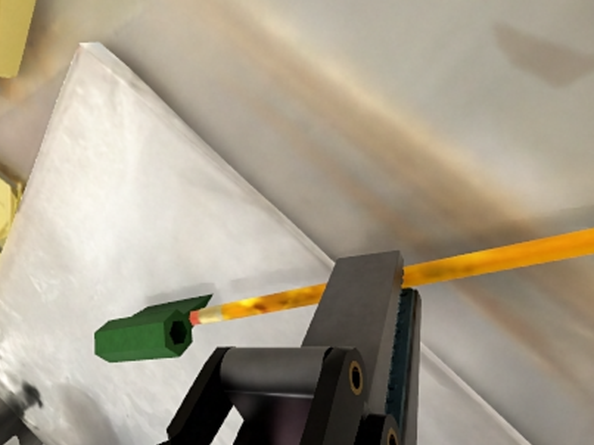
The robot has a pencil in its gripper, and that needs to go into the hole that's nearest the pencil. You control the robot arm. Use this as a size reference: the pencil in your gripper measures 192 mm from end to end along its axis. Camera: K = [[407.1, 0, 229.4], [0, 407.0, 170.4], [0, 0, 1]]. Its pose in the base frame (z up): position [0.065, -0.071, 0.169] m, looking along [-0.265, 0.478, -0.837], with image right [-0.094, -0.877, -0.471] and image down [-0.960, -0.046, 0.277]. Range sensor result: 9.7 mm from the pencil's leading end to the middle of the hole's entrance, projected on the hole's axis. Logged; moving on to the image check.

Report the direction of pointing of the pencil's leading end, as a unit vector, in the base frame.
[-0.35, 0.93, 0.10]

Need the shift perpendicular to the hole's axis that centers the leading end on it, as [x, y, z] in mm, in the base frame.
[-4.3, -1.7, 2.4]

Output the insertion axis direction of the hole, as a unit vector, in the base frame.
[-0.36, 0.93, 0.00]

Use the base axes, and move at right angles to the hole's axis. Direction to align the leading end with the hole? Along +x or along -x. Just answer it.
-x

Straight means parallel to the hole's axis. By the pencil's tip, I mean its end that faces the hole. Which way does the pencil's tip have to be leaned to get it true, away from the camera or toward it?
Away

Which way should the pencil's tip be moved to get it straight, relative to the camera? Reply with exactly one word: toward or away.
away

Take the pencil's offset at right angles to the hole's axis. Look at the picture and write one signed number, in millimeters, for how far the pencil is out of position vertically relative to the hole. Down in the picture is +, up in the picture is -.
-5.2 mm

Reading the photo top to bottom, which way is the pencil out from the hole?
Toward the top
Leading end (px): [192, 318]
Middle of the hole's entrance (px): [178, 332]
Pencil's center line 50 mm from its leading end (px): [288, 299]
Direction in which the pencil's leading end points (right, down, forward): [-0.83, 0.32, 0.45]
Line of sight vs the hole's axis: 45°
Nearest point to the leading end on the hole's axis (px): [193, 330]
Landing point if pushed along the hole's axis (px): [177, 320]
